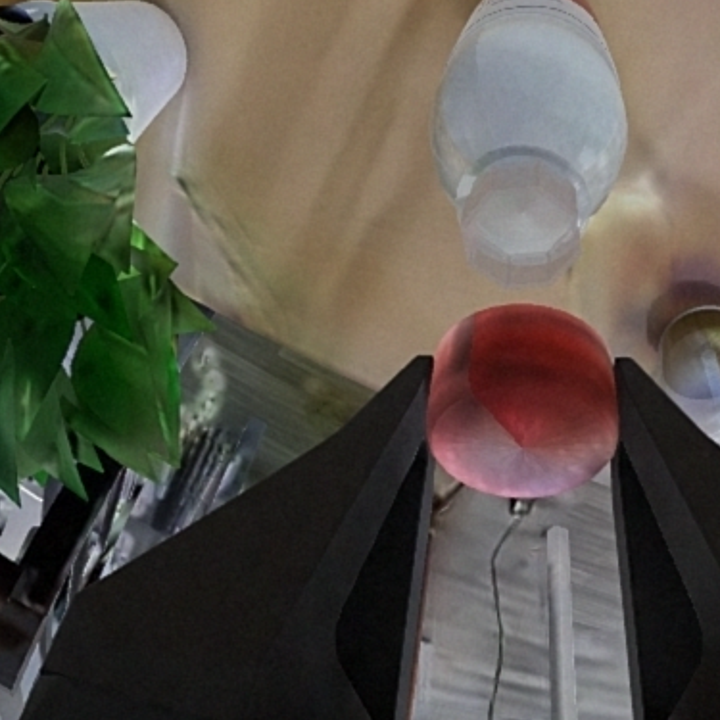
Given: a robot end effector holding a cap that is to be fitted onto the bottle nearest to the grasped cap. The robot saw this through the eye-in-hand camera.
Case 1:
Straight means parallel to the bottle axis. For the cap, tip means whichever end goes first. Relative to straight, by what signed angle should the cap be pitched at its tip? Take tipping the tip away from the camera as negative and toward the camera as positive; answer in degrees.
-3°
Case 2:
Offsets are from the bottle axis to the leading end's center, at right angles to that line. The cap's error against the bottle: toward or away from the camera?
Away
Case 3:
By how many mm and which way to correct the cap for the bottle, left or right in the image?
1.7 mm left
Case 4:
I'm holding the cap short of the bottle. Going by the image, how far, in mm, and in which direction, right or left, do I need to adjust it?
1.7 mm, left
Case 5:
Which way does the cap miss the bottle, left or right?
right
